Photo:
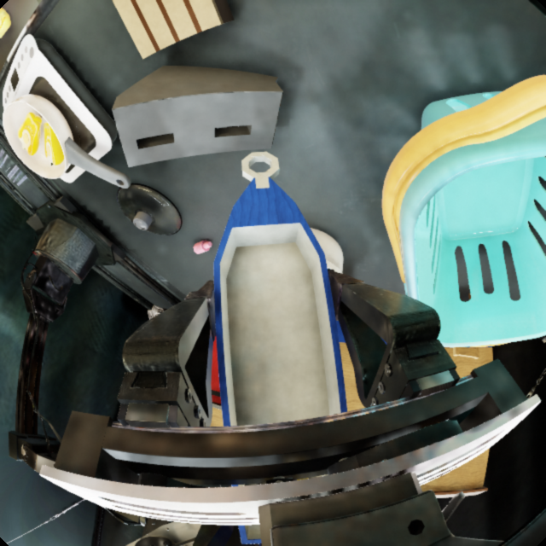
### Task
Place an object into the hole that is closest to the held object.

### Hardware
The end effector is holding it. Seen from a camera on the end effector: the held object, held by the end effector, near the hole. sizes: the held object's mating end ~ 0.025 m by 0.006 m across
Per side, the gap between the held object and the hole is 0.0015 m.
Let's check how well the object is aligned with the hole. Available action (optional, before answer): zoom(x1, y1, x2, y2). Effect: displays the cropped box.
zoom(140, 80, 340, 280)
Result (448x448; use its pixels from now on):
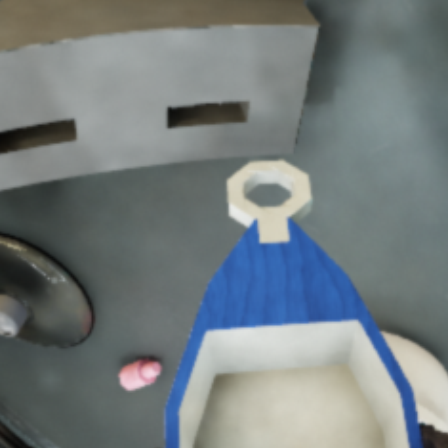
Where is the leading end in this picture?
(266, 167)
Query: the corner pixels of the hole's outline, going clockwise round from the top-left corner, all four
(167, 106), (249, 101), (247, 122), (166, 128)
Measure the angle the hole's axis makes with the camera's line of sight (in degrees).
35
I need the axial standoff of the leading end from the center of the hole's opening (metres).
0.025
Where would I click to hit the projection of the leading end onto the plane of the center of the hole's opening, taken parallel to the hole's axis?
(249, 124)
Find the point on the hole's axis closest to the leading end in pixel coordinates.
(222, 157)
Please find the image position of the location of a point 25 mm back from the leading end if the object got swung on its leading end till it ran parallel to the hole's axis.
(286, 219)
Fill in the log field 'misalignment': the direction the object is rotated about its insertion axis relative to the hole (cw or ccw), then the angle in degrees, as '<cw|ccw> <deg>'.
ccw 8
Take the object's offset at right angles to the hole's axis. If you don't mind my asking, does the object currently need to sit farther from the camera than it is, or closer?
closer
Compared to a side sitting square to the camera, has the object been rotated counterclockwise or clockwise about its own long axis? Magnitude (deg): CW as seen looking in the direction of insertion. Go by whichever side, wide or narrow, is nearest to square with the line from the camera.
3° clockwise
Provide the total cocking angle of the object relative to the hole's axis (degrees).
11
